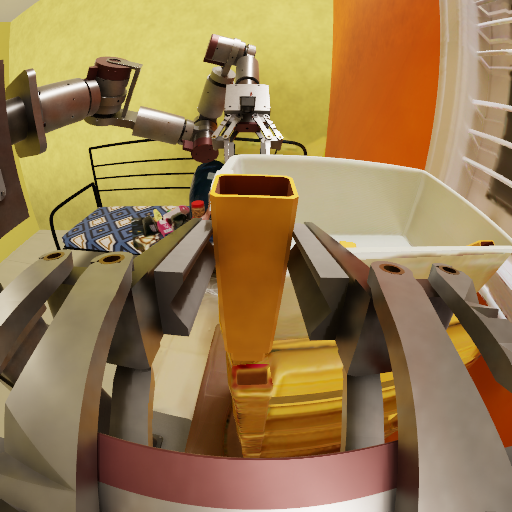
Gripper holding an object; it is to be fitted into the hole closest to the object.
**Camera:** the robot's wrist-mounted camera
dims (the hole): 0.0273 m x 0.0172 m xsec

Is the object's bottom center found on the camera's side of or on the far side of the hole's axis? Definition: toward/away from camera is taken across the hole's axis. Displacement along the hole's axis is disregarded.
far side

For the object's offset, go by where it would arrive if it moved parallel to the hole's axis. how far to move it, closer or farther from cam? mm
closer, 7 mm

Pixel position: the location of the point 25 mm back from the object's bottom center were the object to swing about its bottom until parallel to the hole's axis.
(247, 333)

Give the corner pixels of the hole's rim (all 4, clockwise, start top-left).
(236, 368), (266, 367), (268, 384), (236, 385)

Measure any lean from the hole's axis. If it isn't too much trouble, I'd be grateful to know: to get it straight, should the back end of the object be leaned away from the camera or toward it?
Away

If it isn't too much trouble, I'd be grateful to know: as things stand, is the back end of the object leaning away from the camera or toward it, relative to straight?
Toward

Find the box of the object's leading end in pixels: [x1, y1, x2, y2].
[231, 343, 264, 360]

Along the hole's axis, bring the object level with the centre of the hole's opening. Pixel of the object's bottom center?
(248, 370)

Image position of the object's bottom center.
(247, 351)

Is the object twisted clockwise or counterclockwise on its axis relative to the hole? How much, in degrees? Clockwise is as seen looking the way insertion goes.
clockwise, 2 deg

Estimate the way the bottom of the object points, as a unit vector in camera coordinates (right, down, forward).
[-0.04, 0.75, 0.66]

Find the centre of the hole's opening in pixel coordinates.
(251, 376)

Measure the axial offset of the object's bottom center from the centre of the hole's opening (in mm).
30 mm

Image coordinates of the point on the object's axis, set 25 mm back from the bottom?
(248, 336)

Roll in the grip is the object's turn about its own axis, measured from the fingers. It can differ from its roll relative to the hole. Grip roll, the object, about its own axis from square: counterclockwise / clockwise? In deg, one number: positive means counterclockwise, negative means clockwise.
+1

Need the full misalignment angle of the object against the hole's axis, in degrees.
7 deg
